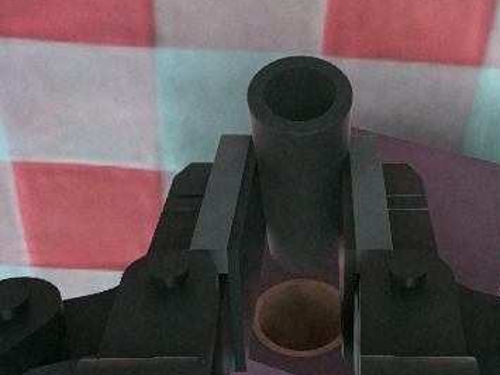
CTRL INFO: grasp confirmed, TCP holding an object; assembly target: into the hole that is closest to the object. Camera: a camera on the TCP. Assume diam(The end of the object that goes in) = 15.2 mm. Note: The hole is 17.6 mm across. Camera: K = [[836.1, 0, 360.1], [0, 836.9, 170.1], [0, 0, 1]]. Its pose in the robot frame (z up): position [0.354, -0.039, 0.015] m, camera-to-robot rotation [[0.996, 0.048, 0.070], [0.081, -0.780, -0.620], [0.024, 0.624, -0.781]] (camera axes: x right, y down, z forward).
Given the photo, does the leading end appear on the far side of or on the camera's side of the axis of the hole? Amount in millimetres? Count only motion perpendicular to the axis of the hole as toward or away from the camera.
6.1 mm to the far side
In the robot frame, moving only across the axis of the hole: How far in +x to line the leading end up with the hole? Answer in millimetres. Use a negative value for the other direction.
-0.3
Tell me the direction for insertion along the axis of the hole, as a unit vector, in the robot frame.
[0.04, -1.00, 0.00]
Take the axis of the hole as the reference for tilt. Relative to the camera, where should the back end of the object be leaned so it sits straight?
Away from the camera
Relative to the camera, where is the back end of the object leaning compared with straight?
Toward the camera
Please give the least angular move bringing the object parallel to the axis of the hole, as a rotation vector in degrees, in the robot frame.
[-15, -1, -1]
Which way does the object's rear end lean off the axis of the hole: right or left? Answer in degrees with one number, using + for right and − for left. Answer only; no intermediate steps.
-1
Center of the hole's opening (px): (302, 316)
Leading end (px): (305, 244)
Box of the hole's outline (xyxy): [258, 284, 346, 350]
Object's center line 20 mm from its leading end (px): (303, 185)
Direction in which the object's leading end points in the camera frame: [-0.04, 0.59, 0.81]
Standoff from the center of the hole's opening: 13.8 mm
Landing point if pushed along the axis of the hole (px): (304, 293)
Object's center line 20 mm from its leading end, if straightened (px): (305, 164)
